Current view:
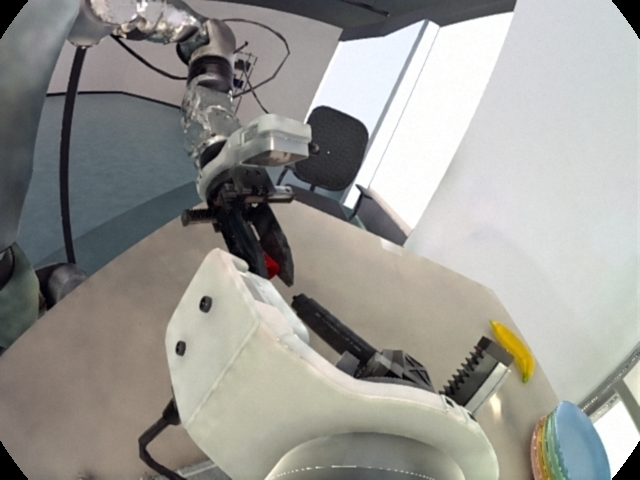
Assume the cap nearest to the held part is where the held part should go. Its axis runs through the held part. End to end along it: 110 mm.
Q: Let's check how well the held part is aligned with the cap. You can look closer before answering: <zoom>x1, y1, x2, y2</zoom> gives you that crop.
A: <zoom>250, 250, 360, 360</zoom>
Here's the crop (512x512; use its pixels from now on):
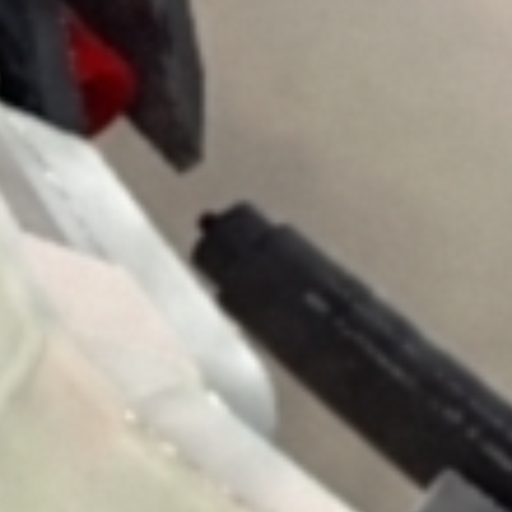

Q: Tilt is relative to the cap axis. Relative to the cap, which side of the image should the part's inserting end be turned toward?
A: Right

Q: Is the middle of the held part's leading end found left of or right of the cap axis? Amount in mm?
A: Right, 1.0 mm
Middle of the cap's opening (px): (91, 106)
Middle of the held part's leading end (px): (200, 215)
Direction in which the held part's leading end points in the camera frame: [-0.72, -0.52, 0.46]
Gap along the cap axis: 29.2 mm
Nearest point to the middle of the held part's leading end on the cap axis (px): (197, 221)
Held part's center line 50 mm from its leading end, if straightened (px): (419, 440)
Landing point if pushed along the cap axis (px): (94, 100)
